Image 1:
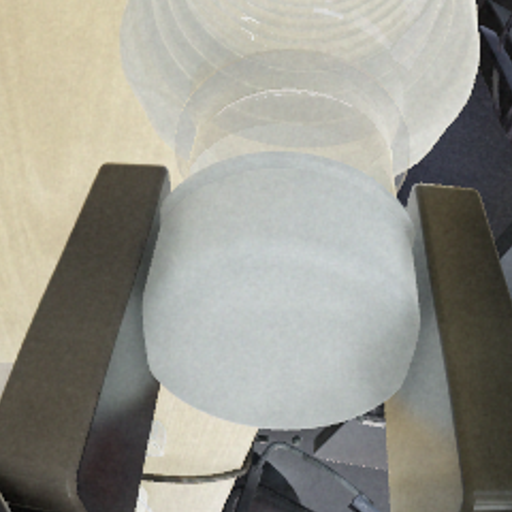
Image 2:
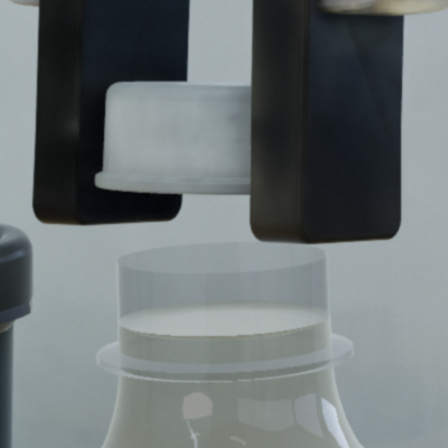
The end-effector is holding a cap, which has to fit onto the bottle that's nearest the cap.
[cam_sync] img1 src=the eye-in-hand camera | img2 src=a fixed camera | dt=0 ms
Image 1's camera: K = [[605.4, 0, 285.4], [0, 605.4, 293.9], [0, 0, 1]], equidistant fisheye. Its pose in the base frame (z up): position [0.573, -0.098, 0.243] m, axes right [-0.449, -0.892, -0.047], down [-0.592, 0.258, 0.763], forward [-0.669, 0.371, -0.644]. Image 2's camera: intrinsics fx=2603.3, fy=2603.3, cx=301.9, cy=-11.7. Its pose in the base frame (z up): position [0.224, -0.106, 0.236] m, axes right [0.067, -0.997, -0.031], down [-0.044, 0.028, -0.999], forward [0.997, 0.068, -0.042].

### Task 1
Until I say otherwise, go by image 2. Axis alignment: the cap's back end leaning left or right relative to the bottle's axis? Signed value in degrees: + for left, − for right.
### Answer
-2.7
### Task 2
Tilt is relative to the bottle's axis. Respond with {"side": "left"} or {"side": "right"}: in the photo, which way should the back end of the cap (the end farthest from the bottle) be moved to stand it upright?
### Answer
{"side": "left"}
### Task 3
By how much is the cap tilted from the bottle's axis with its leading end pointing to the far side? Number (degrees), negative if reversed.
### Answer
-3.5
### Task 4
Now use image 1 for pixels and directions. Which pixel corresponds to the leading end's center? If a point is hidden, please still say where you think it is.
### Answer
(282,267)
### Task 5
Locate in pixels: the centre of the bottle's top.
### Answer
(291,175)
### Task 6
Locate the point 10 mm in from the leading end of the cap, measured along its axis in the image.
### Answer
(278,339)
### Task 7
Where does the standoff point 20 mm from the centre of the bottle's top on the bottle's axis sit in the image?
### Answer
(283,299)
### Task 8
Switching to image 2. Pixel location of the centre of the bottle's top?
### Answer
(224,317)
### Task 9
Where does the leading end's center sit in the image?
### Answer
(218,187)
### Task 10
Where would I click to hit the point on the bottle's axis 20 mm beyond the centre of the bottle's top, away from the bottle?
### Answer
(219,150)
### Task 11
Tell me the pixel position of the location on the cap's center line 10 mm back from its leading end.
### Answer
(219,103)
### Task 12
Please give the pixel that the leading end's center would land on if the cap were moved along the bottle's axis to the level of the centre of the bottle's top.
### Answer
(222,317)
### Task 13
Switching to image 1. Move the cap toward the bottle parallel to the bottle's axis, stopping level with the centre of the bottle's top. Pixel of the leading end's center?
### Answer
(289,175)
